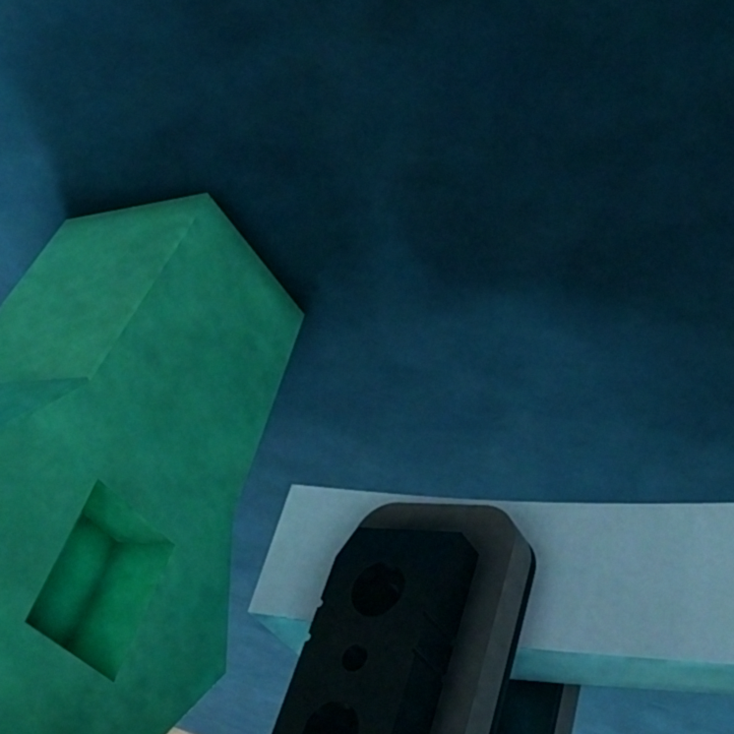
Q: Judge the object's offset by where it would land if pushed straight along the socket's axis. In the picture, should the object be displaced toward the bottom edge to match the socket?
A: Yes
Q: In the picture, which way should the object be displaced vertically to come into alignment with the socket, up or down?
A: Down
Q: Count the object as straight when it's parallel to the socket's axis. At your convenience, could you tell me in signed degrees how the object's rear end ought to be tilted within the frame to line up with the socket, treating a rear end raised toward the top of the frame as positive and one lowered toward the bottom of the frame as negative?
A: -1.8°
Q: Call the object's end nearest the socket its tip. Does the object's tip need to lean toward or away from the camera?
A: It needs to lean away from the camera.
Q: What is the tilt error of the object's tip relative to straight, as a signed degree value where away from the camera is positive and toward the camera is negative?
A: -1.9°
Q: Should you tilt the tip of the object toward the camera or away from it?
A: away
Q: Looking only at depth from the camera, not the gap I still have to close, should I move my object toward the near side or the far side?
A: Toward the near side.
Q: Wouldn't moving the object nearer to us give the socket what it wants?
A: Yes
